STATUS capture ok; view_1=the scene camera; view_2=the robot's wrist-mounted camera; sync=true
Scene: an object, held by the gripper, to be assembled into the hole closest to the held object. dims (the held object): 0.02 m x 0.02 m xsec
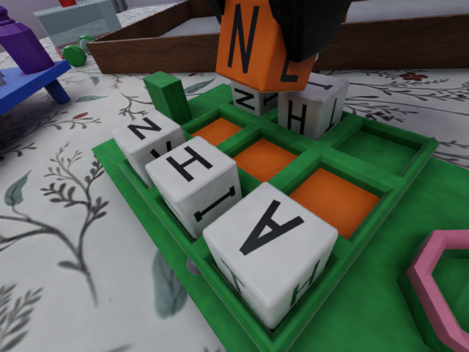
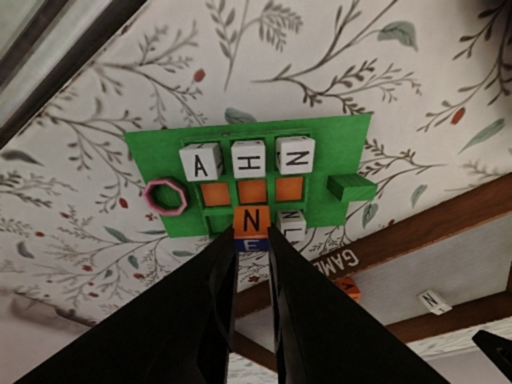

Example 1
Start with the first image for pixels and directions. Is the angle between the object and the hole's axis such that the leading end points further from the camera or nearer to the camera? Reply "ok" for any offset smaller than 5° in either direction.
nearer
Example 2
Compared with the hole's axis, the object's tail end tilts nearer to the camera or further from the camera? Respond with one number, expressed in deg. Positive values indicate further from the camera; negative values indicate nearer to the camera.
13
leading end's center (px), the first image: (259, 83)
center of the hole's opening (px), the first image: (262, 151)
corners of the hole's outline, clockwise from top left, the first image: (220, 154), (261, 126), (307, 148), (264, 183)
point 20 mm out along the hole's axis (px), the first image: (260, 103)
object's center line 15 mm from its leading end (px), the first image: (273, 22)
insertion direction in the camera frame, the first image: [0.13, 0.69, 0.71]
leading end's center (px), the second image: (252, 214)
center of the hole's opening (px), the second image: (252, 194)
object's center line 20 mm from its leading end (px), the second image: (252, 245)
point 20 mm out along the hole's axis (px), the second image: (252, 208)
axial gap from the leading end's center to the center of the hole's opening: 0.0263 m
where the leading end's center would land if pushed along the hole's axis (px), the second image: (252, 194)
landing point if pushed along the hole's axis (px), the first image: (263, 151)
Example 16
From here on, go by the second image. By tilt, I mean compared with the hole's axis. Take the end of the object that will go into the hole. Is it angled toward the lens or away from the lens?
Toward the lens
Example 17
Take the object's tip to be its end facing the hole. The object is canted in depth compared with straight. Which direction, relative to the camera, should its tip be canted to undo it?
Away from the camera
